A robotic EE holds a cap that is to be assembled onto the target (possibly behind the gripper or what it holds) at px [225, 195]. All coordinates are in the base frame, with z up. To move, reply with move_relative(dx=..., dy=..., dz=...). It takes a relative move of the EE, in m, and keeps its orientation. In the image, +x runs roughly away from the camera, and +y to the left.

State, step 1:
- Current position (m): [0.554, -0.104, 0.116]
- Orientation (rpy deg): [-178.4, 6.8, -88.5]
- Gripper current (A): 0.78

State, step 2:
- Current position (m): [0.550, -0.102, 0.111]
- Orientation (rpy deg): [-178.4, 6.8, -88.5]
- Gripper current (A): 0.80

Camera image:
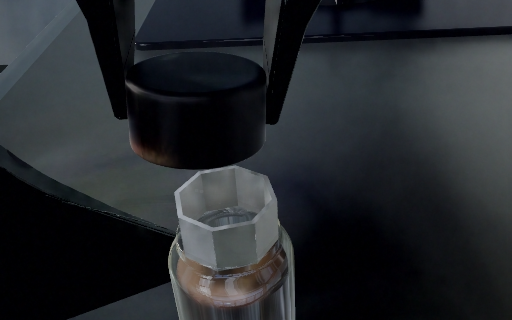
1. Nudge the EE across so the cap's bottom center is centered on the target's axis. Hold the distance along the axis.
move_relative(dx=0.000, dy=-0.005, dz=0.000)
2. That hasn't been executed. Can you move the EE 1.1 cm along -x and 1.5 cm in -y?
move_relative(dx=-0.011, dy=-0.015, dz=0.000)
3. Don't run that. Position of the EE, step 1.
[0.554, -0.104, 0.116]
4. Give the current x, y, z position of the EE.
[0.550, -0.102, 0.111]
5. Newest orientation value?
[-178.4, 6.8, -88.5]
